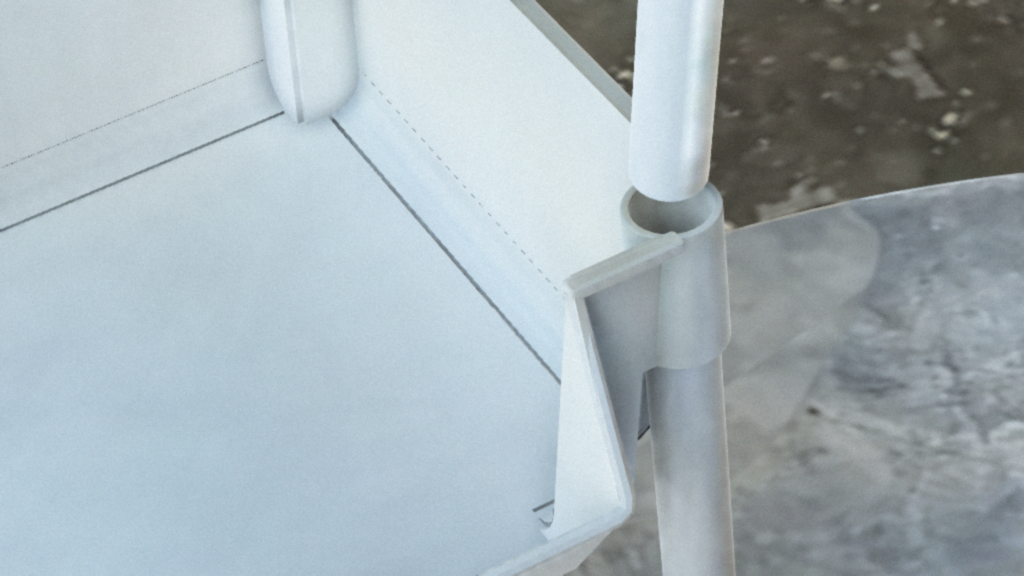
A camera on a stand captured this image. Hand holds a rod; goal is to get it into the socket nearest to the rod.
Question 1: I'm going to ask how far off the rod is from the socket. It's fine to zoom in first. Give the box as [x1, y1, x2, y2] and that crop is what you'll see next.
[460, 0, 880, 420]
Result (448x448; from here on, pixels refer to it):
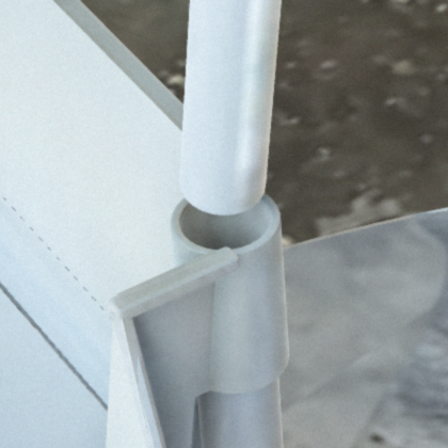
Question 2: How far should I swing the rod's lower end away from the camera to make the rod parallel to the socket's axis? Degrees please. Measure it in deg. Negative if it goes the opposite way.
-6
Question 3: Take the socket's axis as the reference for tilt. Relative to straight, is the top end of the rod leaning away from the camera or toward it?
It leans 6 degrees toward the camera.
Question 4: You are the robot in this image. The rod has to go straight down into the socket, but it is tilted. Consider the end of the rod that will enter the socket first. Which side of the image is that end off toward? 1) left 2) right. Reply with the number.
1
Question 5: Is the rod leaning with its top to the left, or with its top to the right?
Top to the right
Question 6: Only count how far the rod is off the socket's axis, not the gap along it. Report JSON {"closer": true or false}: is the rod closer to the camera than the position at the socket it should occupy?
{"closer": false}
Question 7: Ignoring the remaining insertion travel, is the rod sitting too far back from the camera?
Yes.
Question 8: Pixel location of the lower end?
[222, 184]
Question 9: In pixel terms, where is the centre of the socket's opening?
[225, 219]
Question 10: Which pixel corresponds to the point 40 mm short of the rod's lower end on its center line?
[234, 9]
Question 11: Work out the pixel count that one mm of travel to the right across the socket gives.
6.1
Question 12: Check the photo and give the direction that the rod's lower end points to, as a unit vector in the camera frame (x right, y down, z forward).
[-0.01, 0.66, 0.75]
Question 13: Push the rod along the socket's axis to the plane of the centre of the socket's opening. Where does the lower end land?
[223, 200]
